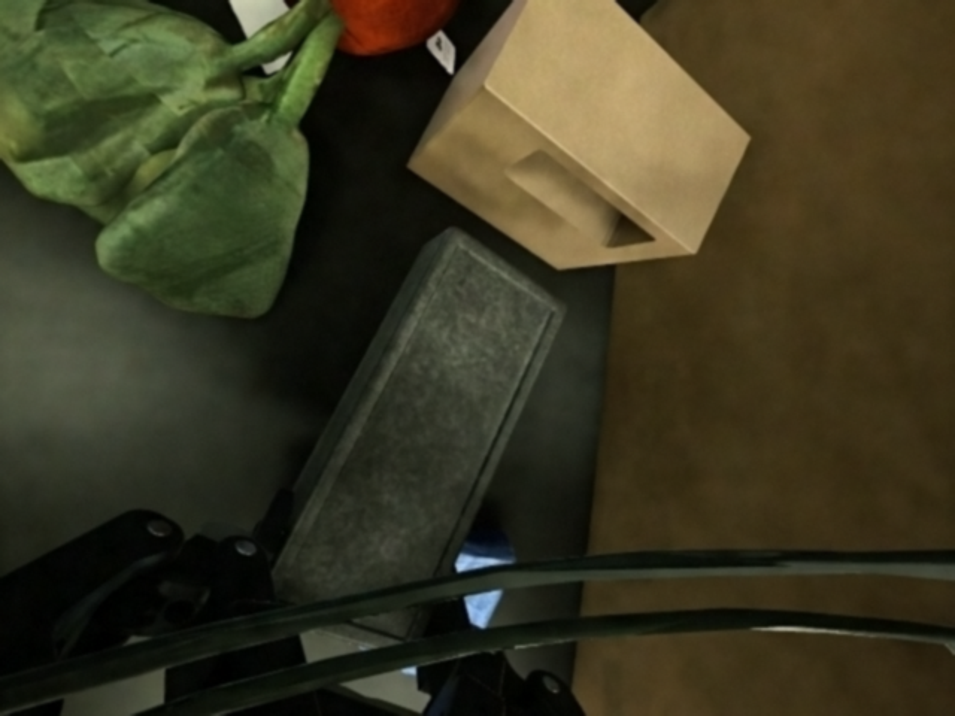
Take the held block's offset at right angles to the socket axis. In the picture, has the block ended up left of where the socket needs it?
Yes
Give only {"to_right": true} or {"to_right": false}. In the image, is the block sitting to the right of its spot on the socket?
{"to_right": false}
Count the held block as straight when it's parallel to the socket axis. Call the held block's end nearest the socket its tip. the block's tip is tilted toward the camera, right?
no
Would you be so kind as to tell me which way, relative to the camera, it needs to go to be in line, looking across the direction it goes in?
Toward the camera
